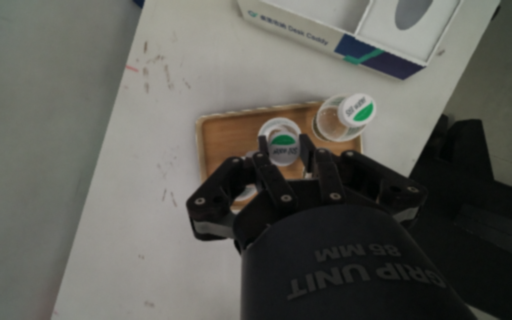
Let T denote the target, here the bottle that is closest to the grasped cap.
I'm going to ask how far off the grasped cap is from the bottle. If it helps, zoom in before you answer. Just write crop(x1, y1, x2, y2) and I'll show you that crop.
crop(230, 110, 330, 210)
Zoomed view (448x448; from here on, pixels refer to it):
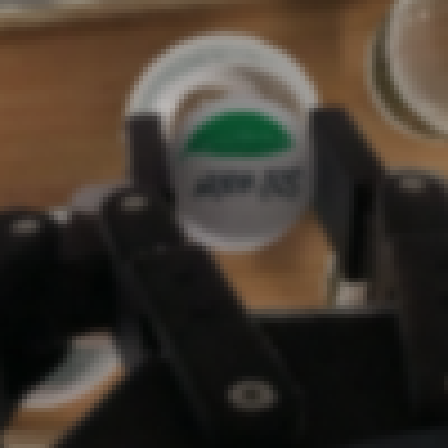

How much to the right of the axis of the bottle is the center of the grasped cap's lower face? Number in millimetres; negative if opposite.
7.8

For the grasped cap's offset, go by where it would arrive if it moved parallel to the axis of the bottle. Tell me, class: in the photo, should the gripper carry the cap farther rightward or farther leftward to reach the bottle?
It should carry it farther leftward.

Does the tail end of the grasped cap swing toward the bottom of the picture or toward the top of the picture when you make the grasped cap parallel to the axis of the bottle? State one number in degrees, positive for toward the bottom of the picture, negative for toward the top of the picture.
11

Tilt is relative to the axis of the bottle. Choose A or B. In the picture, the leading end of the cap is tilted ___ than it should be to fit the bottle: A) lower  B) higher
A

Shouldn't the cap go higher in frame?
Yes

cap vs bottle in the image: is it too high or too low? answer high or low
low

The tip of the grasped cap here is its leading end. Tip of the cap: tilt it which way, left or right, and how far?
10° to the right

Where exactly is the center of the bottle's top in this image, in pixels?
(201, 129)

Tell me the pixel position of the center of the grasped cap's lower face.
(233, 178)

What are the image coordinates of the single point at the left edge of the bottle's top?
(146, 129)

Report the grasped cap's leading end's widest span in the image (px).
147

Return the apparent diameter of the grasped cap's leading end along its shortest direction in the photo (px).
144

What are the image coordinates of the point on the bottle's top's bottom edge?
(201, 185)

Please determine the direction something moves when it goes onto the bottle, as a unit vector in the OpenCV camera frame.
[0.17, -0.08, 0.98]

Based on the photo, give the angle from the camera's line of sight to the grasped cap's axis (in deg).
11

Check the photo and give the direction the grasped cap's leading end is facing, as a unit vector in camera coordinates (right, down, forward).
[0.00, 0.11, 0.99]

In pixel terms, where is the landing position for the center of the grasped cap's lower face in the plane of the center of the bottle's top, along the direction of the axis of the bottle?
(235, 177)
